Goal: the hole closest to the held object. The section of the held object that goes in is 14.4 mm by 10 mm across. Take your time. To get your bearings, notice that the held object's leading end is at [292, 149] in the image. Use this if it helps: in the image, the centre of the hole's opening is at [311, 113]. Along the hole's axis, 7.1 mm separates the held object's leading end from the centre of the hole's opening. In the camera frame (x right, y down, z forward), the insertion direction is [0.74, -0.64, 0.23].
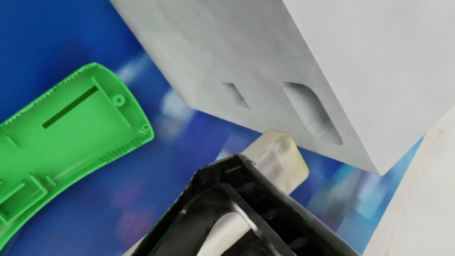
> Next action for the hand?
Tilt the held object's rear end 3.4° away from the camera, pivoting on its leading end. Turn it 3.2° counterclockwise, as seen from its rear end. Shift the held object 3 mm up in the image and 8 mm toward the camera. Then slide it straight in.
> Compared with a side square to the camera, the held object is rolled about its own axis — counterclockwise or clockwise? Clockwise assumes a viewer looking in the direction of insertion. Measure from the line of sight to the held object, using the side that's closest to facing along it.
clockwise
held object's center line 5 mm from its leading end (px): [278, 161]
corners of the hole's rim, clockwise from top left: [277, 80], [311, 85], [347, 147], [311, 136]
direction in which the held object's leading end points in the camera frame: [0.73, -0.61, 0.29]
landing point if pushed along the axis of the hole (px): [311, 131]
